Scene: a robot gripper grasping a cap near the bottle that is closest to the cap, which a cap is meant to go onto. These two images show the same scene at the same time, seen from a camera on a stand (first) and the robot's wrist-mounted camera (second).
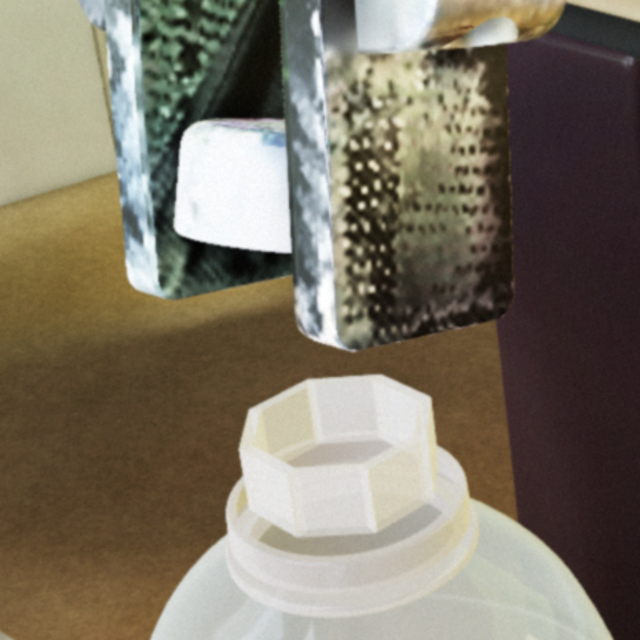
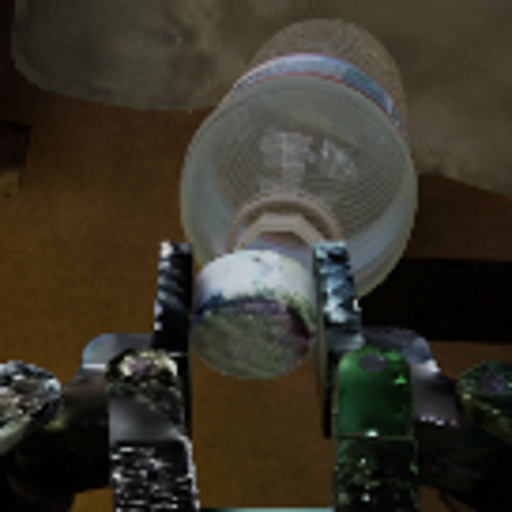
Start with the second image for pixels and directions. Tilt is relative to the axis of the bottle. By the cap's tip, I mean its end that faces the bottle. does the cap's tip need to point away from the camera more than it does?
yes
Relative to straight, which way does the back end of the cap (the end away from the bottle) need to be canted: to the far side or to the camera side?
Camera side
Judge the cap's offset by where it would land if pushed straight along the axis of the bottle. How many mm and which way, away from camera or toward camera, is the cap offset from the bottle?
1.2 mm toward the camera.
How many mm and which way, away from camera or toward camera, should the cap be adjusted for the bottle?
1.2 mm away from the camera.
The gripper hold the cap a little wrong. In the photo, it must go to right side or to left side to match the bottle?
Right side
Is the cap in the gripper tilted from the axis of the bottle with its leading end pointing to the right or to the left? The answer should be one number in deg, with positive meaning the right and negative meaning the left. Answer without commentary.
-12
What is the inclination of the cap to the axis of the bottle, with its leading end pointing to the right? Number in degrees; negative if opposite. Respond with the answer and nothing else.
-12
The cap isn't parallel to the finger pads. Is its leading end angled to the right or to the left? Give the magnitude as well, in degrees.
0 degrees
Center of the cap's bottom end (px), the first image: (308, 237)
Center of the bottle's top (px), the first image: (335, 422)
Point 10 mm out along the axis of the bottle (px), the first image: (324, 340)
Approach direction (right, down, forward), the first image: [0.11, 0.90, 0.43]
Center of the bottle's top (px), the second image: (279, 267)
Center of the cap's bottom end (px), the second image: (254, 300)
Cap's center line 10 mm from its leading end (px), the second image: (255, 335)
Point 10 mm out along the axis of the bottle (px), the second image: (274, 284)
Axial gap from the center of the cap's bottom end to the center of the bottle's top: 23.5 mm
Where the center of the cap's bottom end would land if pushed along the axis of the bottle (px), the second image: (267, 258)
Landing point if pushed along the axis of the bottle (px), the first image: (337, 438)
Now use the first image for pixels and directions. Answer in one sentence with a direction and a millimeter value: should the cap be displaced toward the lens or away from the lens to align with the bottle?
It should be displaced 3.4 mm away from the lens.
